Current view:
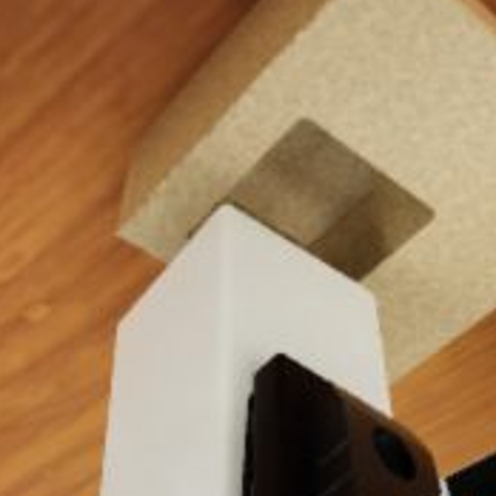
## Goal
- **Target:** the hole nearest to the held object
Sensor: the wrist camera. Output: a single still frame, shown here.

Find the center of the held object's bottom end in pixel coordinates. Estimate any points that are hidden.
[245, 309]

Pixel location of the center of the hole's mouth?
[310, 226]

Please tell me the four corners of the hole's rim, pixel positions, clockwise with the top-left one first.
[303, 114], [439, 214], [316, 317], [182, 237]

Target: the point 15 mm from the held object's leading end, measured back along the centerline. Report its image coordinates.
[246, 367]

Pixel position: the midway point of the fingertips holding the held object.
[242, 474]

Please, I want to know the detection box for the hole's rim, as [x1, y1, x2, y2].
[182, 114, 439, 317]

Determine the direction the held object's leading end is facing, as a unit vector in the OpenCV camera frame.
[-0.03, -0.50, 0.87]

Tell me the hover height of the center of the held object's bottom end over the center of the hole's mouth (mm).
18.1 mm

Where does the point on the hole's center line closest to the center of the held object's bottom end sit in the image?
[319, 287]

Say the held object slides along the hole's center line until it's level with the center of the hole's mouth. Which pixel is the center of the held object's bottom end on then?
[243, 246]

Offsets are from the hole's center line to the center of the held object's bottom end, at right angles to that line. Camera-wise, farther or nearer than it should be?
Farther

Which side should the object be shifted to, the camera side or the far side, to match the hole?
The camera side, 4.0 mm.

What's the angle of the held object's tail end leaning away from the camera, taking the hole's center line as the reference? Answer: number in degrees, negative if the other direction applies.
-4

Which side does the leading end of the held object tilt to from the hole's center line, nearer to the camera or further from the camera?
further

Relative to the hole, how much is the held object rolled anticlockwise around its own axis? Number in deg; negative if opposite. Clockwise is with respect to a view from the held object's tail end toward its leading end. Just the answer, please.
2

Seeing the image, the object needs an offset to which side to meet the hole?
The right

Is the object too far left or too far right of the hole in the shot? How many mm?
Left, 14.2 mm

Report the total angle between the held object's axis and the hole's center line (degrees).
4°
